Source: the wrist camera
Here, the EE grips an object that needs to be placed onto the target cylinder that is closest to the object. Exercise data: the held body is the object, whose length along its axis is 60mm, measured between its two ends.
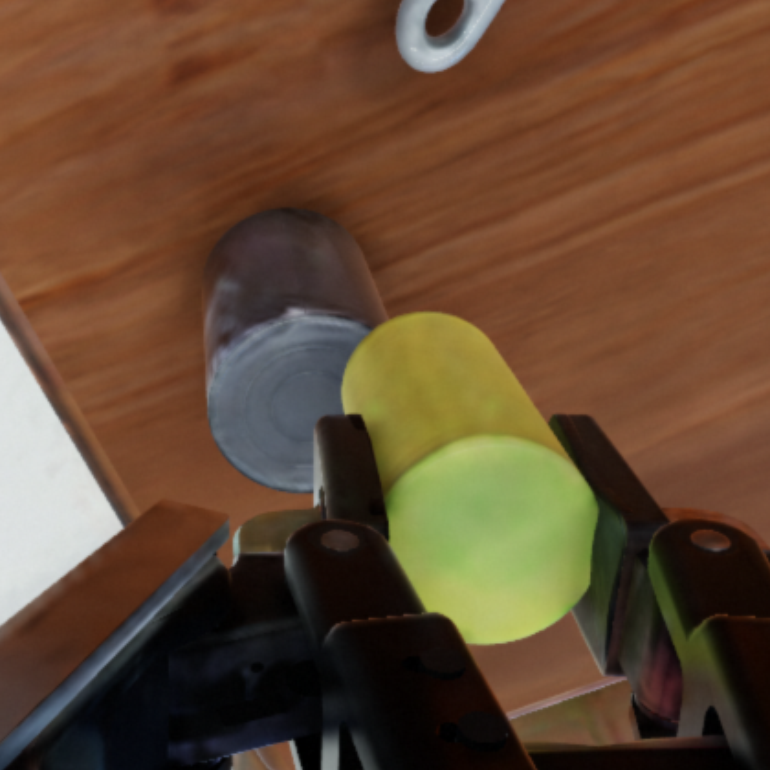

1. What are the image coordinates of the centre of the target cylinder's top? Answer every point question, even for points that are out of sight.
[311, 408]
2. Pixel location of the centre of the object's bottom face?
[422, 388]
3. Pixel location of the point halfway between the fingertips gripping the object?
[452, 469]
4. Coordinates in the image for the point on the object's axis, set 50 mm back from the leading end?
[475, 511]
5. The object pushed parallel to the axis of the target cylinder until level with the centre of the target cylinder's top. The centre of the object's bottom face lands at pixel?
[399, 329]
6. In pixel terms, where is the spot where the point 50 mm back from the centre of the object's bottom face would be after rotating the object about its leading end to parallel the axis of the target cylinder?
[493, 562]
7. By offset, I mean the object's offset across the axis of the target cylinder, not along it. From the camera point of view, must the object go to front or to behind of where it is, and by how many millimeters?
To behind, 12 mm
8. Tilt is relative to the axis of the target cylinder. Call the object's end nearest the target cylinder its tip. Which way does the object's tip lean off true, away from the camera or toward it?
Away
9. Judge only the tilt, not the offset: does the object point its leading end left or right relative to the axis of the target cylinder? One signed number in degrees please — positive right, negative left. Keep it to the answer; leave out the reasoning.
1
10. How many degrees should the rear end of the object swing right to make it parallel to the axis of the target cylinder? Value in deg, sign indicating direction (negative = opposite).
1
